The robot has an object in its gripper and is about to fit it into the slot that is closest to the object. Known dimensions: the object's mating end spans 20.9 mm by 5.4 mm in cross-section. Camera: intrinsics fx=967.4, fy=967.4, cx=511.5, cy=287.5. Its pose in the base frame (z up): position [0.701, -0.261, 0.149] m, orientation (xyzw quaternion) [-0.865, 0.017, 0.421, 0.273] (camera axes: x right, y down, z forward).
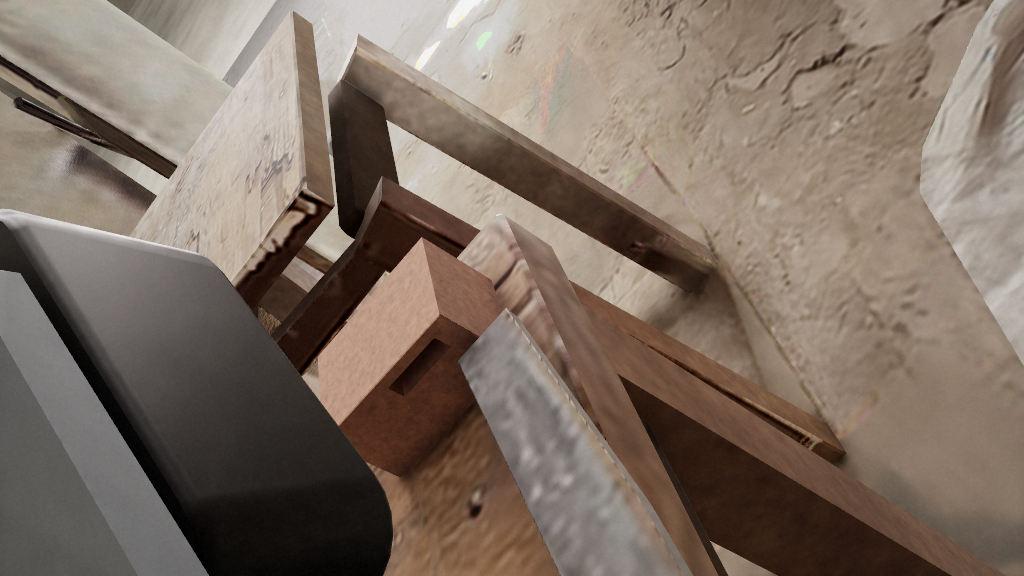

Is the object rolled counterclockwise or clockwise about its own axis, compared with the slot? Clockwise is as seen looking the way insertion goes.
clockwise
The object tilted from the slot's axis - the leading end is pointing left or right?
left
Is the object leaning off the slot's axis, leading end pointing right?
no
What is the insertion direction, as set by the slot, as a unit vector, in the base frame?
[-0.56, 0.83, 0.00]
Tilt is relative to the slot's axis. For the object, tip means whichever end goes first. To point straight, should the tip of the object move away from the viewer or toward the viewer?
toward
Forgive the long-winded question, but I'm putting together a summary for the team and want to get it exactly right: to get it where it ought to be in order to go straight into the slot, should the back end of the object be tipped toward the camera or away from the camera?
Away
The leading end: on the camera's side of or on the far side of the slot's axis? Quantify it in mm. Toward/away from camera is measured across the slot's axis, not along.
7 mm to the camera's side
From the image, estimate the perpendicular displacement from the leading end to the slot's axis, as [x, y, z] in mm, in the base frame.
[-16.9, -11.4, 8.0]
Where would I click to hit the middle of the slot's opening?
(419, 367)
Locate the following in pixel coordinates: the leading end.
(487, 336)
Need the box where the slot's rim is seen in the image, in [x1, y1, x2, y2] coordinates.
[387, 337, 451, 396]
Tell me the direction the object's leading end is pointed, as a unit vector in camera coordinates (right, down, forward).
[-0.29, -0.43, 0.85]
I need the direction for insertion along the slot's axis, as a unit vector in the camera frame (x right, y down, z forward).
[-0.19, -0.56, 0.81]
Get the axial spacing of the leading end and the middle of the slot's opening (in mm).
3
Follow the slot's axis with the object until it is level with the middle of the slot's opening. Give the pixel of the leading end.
(486, 331)
